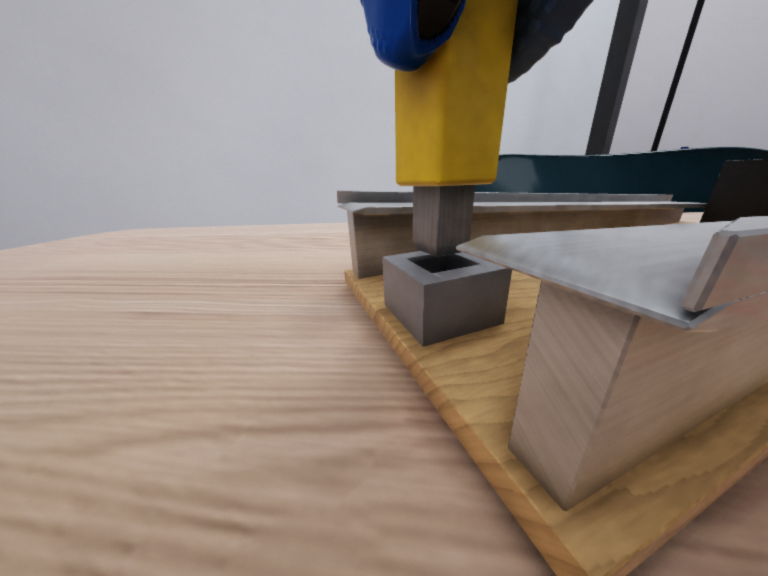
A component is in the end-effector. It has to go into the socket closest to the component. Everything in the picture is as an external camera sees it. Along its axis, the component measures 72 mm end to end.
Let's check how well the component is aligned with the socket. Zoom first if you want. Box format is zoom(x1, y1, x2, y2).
zoom(320, 80, 570, 330)
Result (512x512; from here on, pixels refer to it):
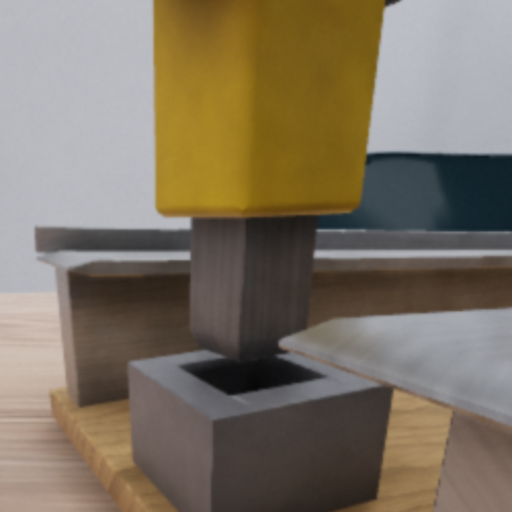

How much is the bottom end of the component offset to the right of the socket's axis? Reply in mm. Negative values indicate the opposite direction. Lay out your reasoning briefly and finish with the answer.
Lower end at [245, 350], socket at [248, 370]
Gap along the axis ≈ 3.1 mm
Pushed straight in, it lands at [244, 371]
Its miss has a component of 3.8 px to the left
Scale that way ≈ 6.89 px/mm
Offset = 3.8 / 6.89 = 0.6 mm
Final answer: -0.6

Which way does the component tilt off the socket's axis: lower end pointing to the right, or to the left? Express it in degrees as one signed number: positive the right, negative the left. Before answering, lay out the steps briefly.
Lower end at [245, 350]
30 mm back along its center line: [258, 115]
If it were straight, that would be at [254, 115]
The difference has a component of 3.8 px to the right
At about 8.26 px/mm, that's 3.8 / 8.26 = 0.5 mm
Its upper end leans asin(0.5 / 30) = 1° that way, so its lower end points to the left
Final answer: -1

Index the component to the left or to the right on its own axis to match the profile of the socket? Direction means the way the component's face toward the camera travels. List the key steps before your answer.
Across its lower end, its midline runs from [215, 356] to [273, 345]
Matched to the socket, that would run from [212, 355] to [276, 346]
So it's rolled about 7° to the right
Final answer: Left

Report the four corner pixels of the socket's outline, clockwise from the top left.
[180, 365], [262, 352], [324, 376], [231, 394]

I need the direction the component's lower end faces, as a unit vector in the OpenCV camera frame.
[0.03, 0.93, 0.38]

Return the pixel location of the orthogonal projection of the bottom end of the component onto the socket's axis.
[249, 350]
